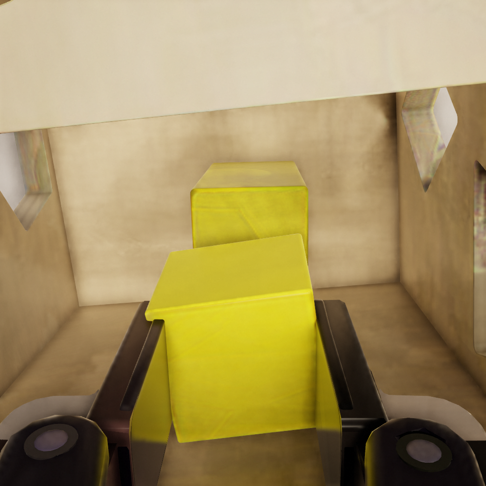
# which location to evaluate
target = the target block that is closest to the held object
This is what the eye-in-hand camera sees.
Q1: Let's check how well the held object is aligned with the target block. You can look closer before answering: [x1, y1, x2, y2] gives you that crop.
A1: [150, 90, 440, 380]
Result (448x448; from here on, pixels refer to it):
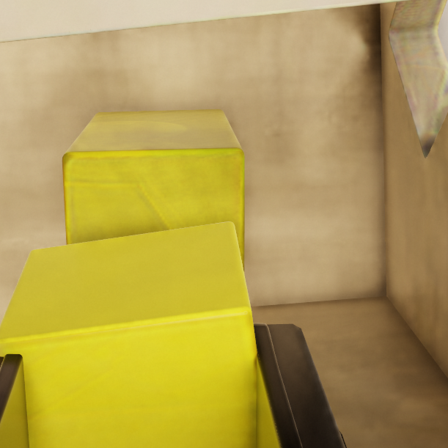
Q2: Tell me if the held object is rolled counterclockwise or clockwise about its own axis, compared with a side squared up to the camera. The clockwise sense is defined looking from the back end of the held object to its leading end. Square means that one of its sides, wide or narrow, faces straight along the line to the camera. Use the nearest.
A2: Counterclockwise
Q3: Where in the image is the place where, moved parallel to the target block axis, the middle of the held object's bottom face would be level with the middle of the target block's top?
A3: (149, 291)
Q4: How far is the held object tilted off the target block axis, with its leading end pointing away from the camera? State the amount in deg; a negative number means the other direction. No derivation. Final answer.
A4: -6
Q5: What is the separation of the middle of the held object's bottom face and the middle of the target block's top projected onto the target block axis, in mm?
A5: 15
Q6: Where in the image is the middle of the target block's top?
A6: (154, 239)
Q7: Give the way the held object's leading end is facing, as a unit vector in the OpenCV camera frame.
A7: [0.03, -0.37, 0.93]
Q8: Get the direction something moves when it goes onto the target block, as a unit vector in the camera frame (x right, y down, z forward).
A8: [0.03, -0.26, 0.97]
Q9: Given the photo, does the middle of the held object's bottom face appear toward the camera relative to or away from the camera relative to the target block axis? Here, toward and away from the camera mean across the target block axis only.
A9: Away
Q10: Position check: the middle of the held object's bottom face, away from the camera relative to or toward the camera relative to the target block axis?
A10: Away
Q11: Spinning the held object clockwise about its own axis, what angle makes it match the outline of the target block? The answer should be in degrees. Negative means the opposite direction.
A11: 8
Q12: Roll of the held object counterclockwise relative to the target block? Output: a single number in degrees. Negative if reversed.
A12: 8
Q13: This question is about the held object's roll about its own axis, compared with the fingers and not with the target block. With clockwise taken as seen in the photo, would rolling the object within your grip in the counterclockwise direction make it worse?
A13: Yes
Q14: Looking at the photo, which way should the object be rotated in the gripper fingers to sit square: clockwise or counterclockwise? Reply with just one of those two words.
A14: clockwise
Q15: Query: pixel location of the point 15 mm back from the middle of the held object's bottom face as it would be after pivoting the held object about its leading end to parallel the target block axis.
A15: (143, 366)
